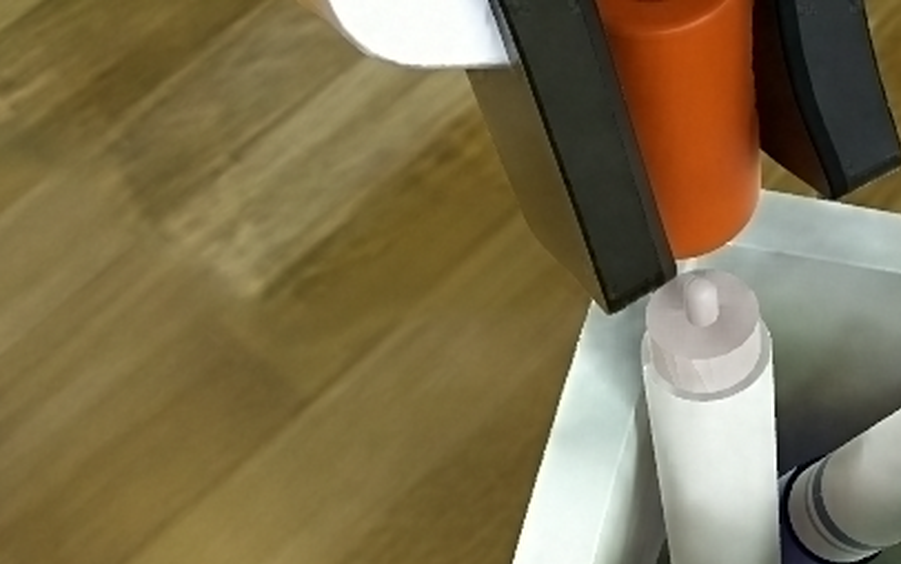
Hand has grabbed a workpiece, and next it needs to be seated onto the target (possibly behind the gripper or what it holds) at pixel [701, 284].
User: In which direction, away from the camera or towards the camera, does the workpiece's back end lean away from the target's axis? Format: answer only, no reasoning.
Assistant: towards

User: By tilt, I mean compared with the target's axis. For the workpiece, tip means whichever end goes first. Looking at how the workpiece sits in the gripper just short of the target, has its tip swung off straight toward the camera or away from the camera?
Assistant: Its tip has swung 4° away from the camera.

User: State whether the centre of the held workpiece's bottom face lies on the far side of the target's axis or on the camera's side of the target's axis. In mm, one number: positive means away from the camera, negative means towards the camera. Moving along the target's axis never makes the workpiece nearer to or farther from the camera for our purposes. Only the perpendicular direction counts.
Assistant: +0.3

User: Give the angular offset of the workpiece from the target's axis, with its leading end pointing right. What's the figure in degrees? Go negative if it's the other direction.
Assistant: +5

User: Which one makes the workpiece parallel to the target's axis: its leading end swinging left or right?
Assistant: left

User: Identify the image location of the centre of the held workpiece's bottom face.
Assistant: (676, 190)

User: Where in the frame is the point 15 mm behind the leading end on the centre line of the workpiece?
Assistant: (668, 95)

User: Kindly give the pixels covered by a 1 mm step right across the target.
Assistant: 9.7

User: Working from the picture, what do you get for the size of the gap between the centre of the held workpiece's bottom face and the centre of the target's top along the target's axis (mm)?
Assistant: 15.6

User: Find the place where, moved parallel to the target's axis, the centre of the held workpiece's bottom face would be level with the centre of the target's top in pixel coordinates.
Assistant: (669, 279)
